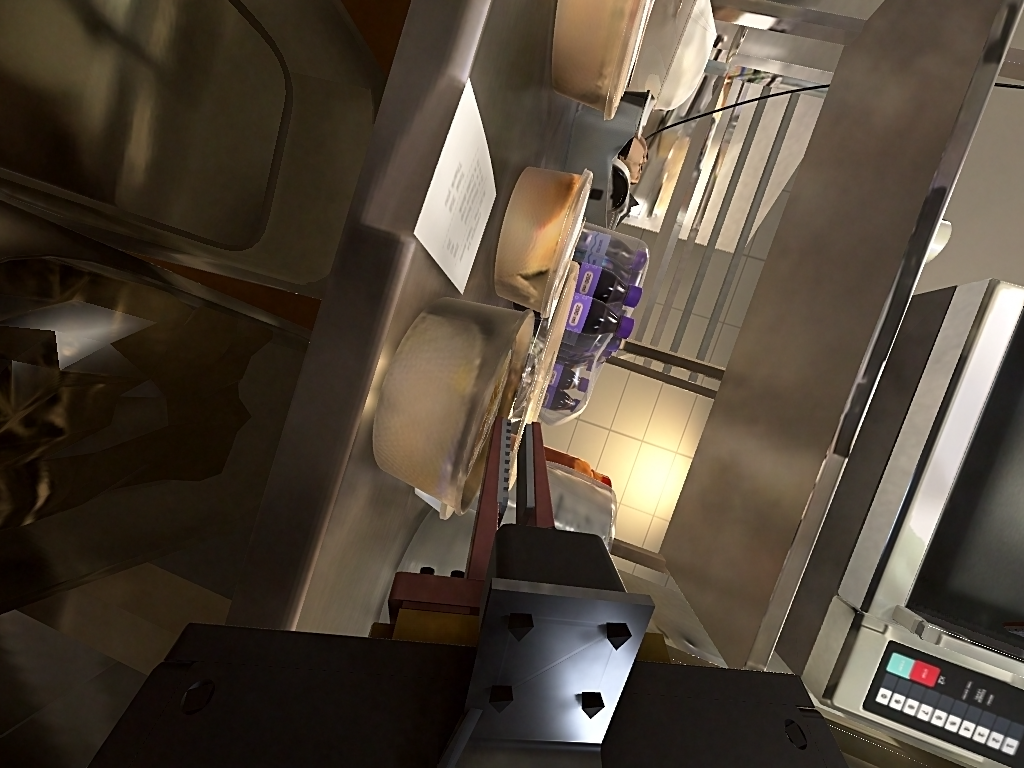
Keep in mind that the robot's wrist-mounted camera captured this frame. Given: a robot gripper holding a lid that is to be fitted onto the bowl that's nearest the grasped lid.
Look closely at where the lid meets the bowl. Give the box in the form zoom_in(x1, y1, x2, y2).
zoom_in(280, 0, 880, 600)
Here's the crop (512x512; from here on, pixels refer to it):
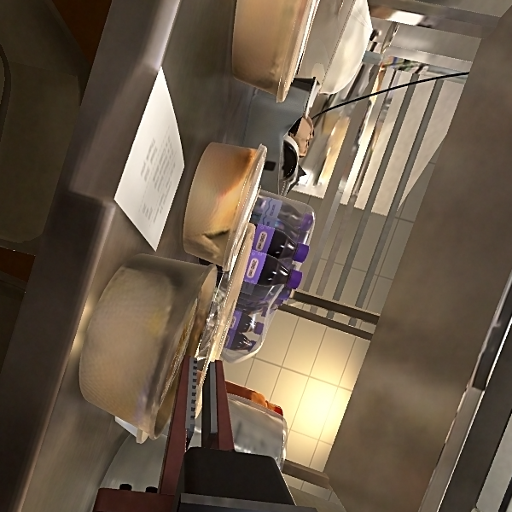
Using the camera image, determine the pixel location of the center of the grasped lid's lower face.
(218, 321)
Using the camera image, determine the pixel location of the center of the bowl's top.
(189, 351)
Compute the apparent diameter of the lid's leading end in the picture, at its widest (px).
208 px
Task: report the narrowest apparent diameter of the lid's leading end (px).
16 px
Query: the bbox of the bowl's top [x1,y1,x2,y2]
[152, 264, 217, 440]
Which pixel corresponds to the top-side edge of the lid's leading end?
(247, 229)
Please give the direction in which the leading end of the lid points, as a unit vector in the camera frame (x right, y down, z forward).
[-0.95, -0.29, 0.14]
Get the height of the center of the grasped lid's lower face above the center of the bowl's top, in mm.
15 mm
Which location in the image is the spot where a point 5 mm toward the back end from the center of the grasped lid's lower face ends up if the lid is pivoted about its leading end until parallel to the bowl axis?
(224, 323)
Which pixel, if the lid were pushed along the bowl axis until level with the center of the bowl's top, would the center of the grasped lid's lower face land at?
(199, 315)
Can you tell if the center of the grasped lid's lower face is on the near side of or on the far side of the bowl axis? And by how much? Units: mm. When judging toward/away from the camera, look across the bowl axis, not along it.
Can't tell exactly from this view: probably between 32 mm to the near side and 4 mm to the near side. A closer look or another angle would help.
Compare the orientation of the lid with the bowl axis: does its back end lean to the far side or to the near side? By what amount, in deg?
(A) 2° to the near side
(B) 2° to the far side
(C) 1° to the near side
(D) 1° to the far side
A
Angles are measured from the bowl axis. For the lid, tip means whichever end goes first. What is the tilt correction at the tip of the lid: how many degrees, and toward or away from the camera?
2° toward the camera
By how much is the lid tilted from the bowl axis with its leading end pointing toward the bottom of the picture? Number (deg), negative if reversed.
1
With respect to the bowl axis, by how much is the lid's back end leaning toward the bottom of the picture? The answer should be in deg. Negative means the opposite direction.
-1
